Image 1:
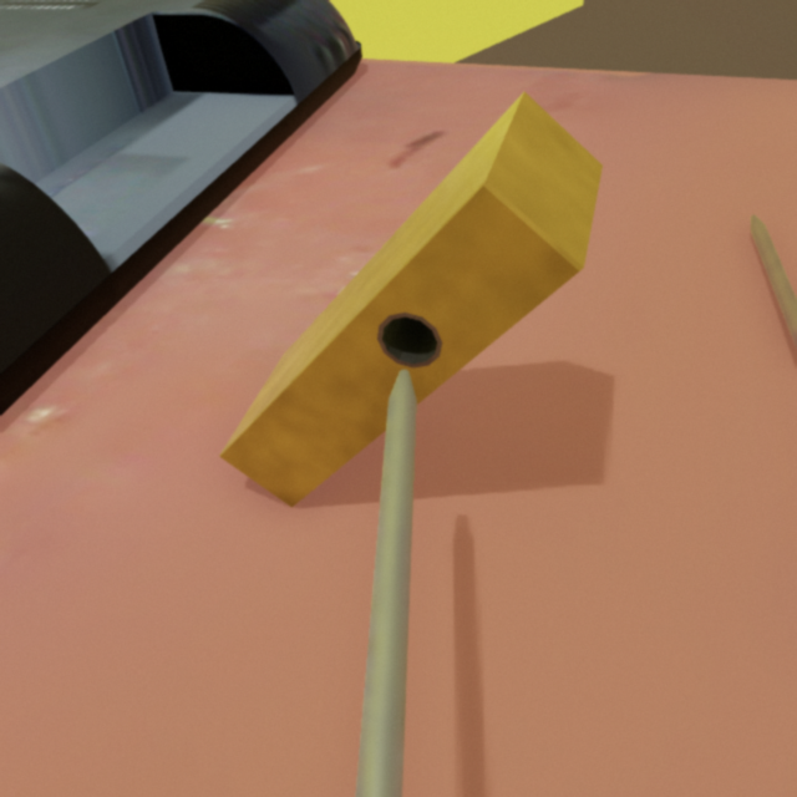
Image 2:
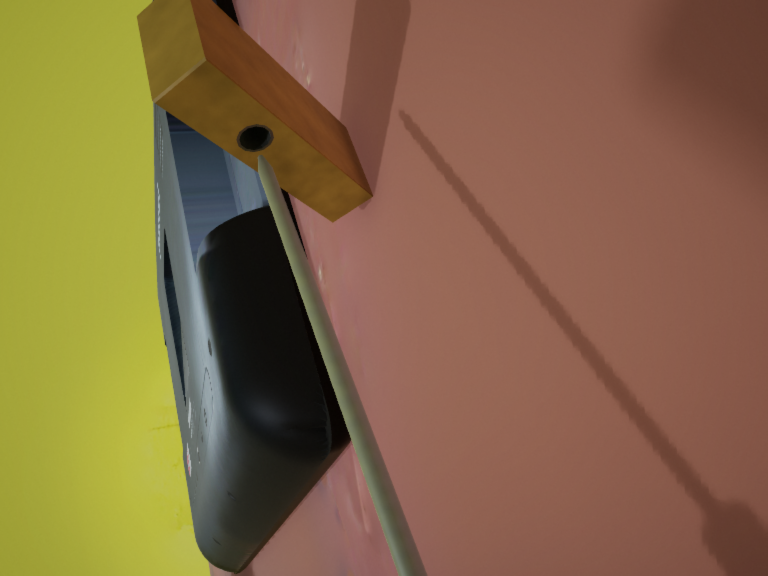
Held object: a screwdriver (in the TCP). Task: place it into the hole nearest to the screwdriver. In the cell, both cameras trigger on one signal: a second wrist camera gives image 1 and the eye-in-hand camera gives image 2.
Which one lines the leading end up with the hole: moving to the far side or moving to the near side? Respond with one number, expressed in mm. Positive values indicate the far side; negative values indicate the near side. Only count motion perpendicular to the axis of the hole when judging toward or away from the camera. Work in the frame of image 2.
+2
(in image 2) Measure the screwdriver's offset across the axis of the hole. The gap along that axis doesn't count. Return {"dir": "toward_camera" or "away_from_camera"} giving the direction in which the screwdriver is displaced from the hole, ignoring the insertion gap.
{"dir": "toward_camera"}
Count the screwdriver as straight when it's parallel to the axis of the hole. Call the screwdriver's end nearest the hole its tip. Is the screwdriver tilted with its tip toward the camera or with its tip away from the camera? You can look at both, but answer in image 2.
It's tilted 13° with its tip away from the camera.
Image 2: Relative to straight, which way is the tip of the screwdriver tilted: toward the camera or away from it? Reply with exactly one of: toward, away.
away
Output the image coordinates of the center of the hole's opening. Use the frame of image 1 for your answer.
x=409, y=340
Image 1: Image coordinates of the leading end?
x=404, y=373
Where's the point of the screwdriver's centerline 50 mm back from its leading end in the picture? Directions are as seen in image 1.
x=386, y=663
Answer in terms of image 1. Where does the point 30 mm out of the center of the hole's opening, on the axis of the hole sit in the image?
x=351, y=470
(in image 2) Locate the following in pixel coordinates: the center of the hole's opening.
x=255, y=138
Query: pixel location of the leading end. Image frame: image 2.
x=260, y=157
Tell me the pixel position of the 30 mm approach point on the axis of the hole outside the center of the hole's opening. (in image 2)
x=278, y=218
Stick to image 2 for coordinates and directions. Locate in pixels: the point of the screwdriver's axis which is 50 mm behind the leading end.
x=304, y=277
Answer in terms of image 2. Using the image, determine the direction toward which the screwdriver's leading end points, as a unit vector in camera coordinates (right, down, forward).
[-0.33, -0.69, 0.64]
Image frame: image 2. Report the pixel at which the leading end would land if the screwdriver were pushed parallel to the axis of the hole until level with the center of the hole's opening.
x=254, y=134
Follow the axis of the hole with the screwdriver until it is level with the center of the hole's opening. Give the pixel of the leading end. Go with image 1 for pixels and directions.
x=419, y=339
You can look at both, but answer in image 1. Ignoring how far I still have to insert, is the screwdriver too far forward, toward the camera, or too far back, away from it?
It's too far forward.
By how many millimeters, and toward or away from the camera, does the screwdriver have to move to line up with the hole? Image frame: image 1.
1 mm away from the camera.
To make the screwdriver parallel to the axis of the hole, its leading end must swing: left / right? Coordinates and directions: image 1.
right
